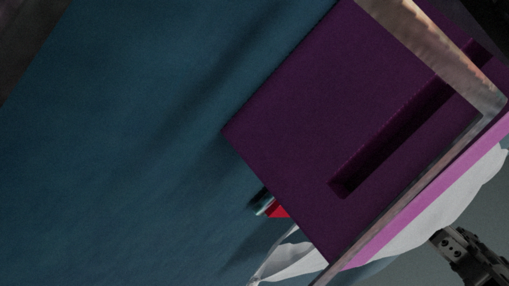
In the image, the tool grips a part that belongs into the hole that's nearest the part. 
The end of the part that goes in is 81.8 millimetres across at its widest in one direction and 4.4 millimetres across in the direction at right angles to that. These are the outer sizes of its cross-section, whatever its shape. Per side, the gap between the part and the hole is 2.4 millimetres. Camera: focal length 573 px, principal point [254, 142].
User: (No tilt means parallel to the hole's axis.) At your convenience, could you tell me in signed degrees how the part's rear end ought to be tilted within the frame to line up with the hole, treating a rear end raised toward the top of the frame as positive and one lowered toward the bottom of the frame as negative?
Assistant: -3.4°
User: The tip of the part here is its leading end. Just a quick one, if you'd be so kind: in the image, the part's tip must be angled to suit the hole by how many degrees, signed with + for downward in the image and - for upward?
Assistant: -3.4°
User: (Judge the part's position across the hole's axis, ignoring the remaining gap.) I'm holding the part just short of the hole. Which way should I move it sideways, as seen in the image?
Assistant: Right.
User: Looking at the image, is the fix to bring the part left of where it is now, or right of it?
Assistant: The fix is to bring it right.
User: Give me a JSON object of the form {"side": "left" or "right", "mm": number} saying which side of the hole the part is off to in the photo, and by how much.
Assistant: {"side": "left", "mm": 3.9}
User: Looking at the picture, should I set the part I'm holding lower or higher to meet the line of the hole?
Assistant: higher
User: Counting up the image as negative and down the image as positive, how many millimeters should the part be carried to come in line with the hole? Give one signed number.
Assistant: -34.2 mm
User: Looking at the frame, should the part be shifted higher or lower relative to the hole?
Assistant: Higher
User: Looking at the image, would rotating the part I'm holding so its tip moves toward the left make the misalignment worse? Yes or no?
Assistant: No
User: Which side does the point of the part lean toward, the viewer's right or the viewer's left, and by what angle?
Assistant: The viewer's right, 8.9°
